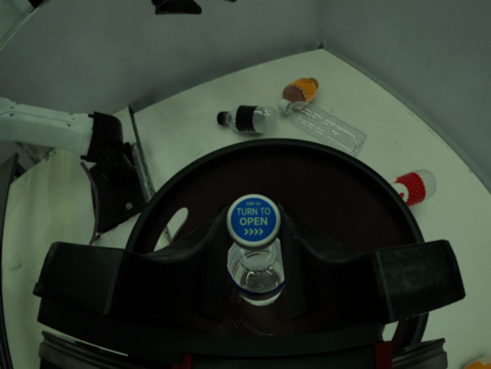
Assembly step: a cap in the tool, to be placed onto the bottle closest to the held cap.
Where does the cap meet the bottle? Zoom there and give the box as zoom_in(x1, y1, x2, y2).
zoom_in(210, 190, 320, 300)
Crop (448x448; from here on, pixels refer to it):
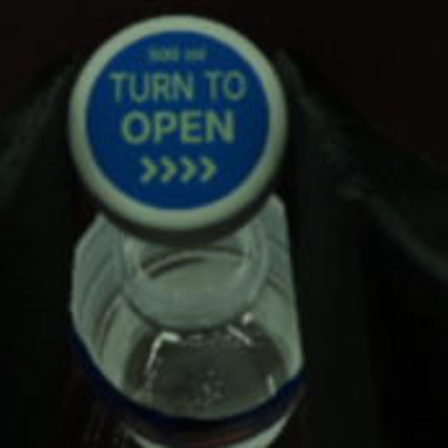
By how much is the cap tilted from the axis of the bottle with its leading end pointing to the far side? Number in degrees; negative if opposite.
10
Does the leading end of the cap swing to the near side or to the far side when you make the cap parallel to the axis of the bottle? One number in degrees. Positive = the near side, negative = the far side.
10
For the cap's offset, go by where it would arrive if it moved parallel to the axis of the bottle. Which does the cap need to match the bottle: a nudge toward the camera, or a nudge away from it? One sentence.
It needs a nudge toward the camera.
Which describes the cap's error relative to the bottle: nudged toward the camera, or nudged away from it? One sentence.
It's nudged away from the camera.
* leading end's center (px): (180, 143)
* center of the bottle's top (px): (188, 233)
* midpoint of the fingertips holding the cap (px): (177, 44)
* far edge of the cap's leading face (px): (167, 45)
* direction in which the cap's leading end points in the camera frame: [0.06, 0.39, 0.92]
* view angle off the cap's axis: 13°
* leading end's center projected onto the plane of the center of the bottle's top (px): (189, 220)
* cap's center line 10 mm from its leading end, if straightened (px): (176, 115)
